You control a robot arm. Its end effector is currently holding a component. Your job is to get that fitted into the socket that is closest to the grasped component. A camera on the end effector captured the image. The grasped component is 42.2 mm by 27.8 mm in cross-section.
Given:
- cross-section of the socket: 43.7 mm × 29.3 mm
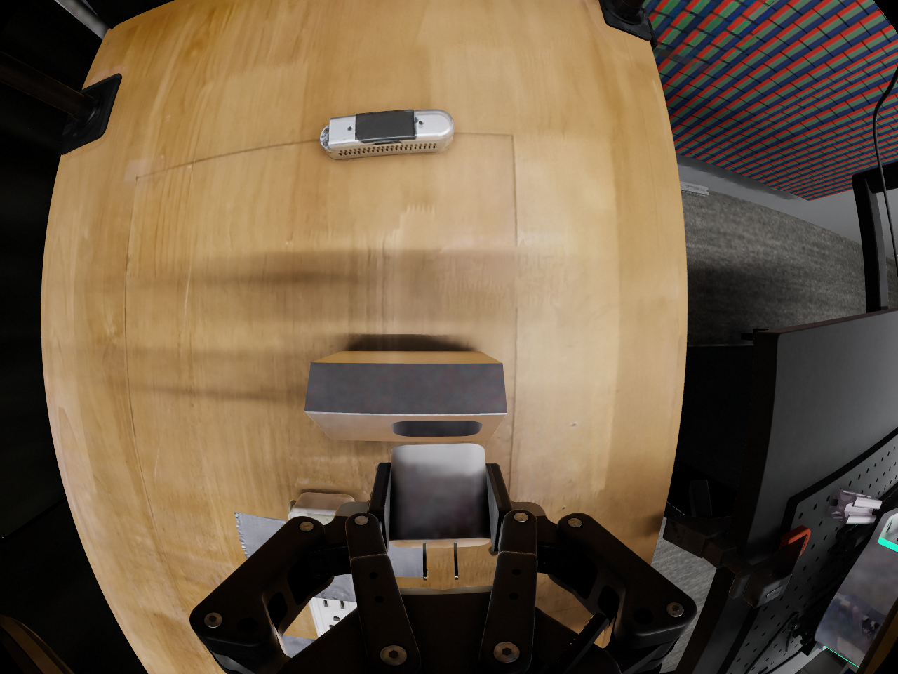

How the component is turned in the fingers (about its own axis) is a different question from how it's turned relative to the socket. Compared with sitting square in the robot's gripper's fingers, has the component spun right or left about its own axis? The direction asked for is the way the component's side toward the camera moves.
left
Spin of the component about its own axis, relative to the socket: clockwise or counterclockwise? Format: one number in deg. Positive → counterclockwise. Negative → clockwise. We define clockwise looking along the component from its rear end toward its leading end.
3
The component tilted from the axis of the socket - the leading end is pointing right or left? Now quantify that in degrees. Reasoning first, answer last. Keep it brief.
Leading end at (437, 454)
50 mm back along its center line: (440, 562)
If it were straight, that would be at (440, 562)
The difference has a component of 0.4 px right
At about 2.36 px/mm, that's 0.4 / 2.36 = 0.2 mm
Its rear end leans asin(0.2 / 50) = 0° that way
Answer: 0°
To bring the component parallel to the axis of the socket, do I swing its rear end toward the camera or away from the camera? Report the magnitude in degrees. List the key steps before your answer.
If it were straight, the component would be seen about 79° from end-on
It's seen about 69° from end-on
Its rear end leans 79 - 69 = 10° toward the camera, so its leading end points away from the camera
Answer: 10° away
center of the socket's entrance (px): (436, 429)
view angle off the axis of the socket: 75°
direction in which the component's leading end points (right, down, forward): [-0.03, -0.77, 0.63]
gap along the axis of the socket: 14.2 mm
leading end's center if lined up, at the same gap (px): (437, 457)
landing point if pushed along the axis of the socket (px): (437, 425)
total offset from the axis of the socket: 6.5 mm
